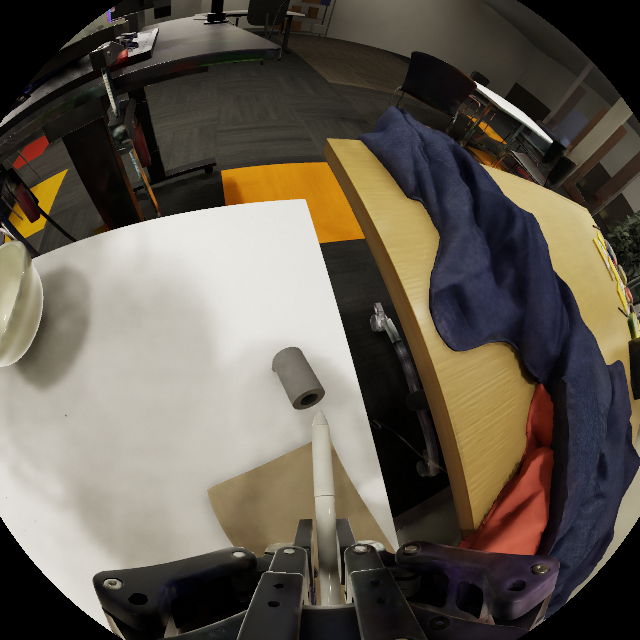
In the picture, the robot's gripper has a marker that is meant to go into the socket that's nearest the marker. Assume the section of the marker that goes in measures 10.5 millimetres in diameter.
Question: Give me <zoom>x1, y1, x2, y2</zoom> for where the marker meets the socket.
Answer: <zoom>270, 360, 380, 470</zoom>
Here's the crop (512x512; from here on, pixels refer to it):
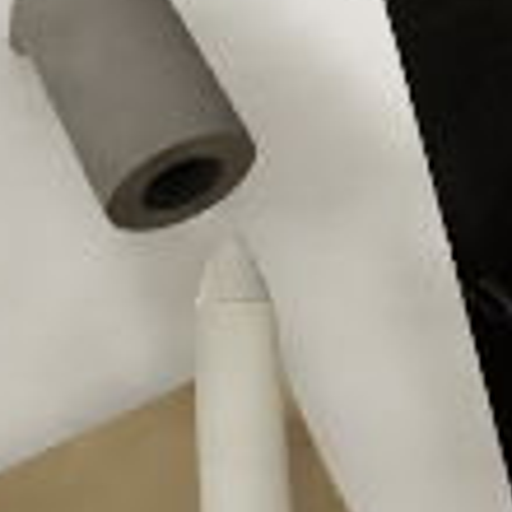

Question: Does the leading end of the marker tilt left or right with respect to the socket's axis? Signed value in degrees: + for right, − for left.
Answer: 23

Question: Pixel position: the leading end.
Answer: (230, 236)

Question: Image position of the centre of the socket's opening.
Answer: (182, 184)

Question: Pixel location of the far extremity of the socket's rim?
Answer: (192, 201)

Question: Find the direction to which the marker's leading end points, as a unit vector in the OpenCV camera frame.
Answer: [-0.05, -0.71, 0.71]

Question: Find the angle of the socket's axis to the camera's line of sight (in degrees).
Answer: 63°

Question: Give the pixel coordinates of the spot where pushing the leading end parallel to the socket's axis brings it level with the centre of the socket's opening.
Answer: (198, 179)
